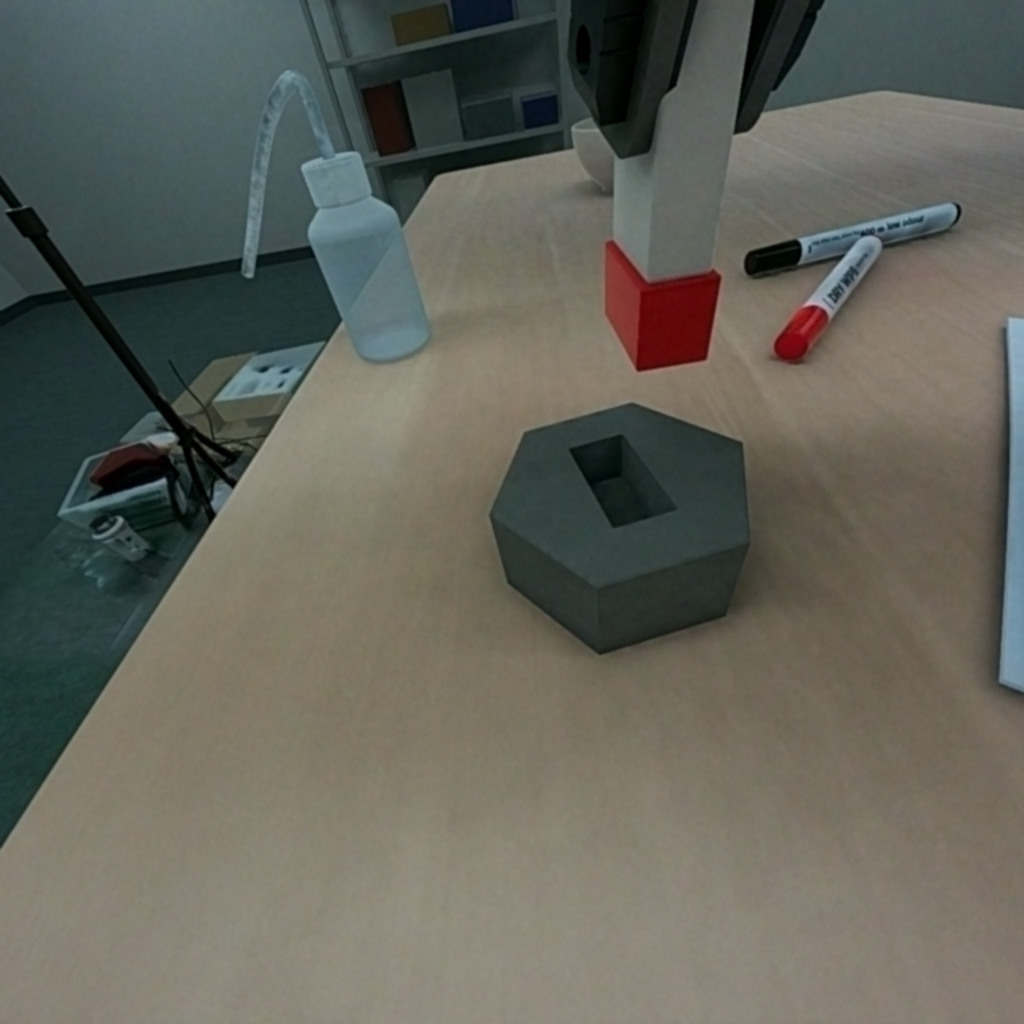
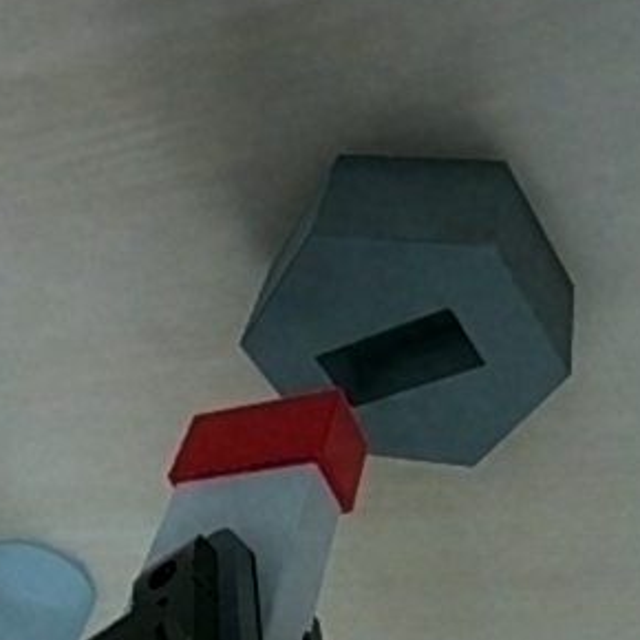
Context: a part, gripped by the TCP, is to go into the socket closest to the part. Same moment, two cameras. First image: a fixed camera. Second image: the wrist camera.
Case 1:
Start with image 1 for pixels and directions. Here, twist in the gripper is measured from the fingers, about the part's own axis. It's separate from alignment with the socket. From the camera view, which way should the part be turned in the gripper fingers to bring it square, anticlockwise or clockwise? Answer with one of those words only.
anticlockwise

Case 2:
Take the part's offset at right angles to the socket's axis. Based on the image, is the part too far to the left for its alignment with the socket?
No

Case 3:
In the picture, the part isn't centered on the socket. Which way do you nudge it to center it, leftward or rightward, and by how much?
Leftward, 7.7 mm

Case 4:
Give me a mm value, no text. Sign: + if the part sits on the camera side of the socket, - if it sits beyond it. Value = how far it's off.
-21.7

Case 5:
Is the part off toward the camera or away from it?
away

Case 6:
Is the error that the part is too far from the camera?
Yes

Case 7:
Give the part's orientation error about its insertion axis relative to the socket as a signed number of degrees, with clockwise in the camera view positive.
9°
